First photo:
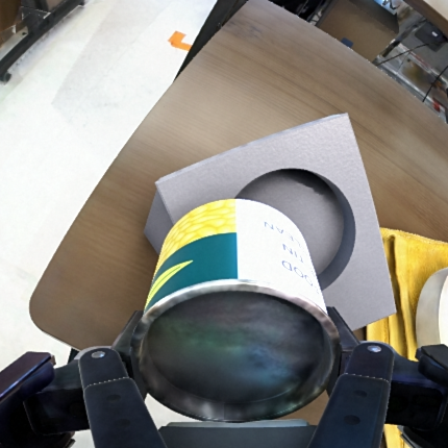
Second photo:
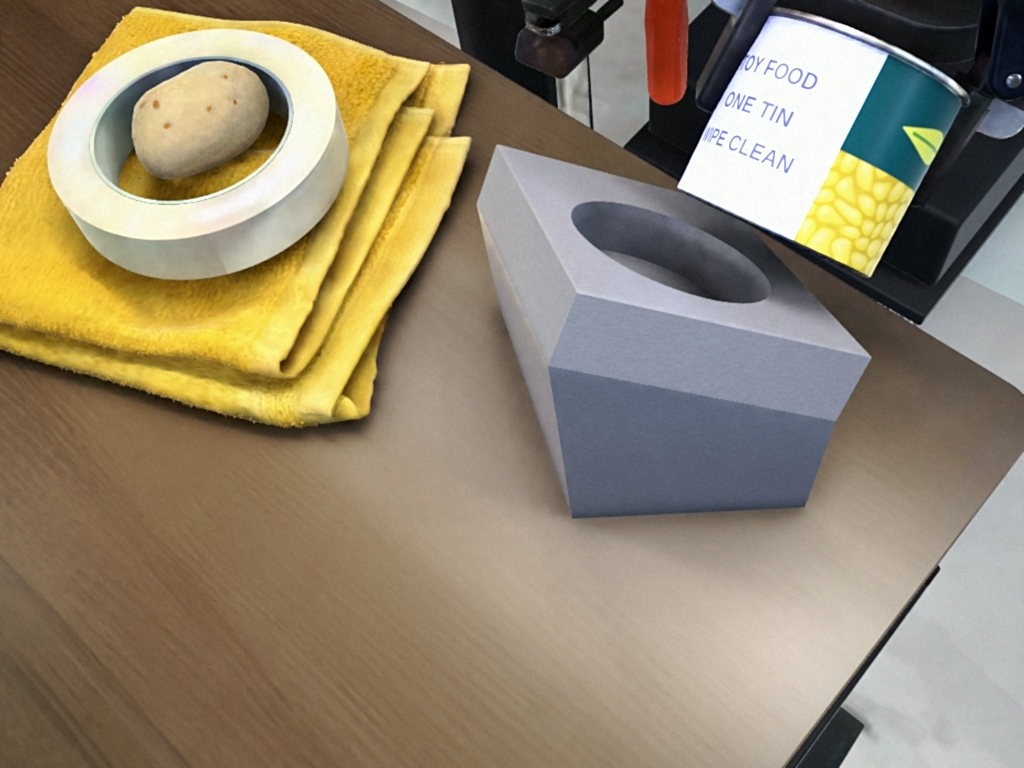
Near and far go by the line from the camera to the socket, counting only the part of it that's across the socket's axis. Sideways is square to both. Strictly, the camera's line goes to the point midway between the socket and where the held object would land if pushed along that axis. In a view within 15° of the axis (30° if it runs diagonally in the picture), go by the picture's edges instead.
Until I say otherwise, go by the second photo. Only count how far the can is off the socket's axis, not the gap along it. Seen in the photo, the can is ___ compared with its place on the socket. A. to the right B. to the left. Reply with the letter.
A
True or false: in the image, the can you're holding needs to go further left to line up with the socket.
True
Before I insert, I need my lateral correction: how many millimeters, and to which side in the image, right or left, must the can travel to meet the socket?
25 mm, left
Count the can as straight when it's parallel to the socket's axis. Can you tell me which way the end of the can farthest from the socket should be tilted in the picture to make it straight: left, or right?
Left
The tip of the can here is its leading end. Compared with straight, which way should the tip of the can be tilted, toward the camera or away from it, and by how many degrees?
Away from the camera, 15°
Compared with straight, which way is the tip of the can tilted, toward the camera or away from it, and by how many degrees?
Toward the camera, 15°
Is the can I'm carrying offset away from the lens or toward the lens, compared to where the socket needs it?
It's offset away from the lens.
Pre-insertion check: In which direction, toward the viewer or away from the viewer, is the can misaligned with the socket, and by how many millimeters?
Away from the viewer, 13 mm
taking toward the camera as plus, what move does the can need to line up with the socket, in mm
+13 mm
